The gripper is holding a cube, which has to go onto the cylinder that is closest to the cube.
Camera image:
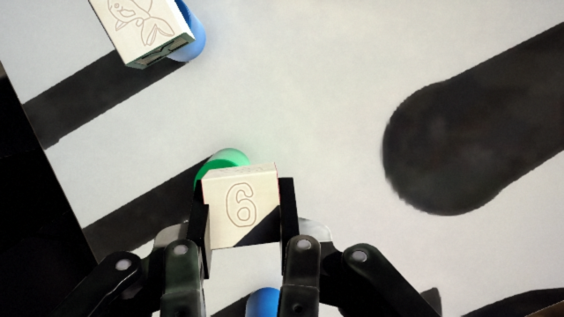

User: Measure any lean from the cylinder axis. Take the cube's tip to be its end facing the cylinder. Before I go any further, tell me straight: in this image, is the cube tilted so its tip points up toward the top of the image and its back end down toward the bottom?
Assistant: No
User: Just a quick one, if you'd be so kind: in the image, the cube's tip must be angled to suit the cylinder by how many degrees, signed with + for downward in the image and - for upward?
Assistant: -2°
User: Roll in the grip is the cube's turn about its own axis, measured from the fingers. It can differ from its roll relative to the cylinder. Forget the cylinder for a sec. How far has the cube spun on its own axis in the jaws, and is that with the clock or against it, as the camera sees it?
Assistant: 5 degrees against the clock
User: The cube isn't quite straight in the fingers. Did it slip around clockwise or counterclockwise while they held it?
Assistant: It slipped around counterclockwise, 5 degrees.
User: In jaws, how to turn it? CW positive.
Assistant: +5°
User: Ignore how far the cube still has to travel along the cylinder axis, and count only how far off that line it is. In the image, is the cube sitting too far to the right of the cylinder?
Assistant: Yes
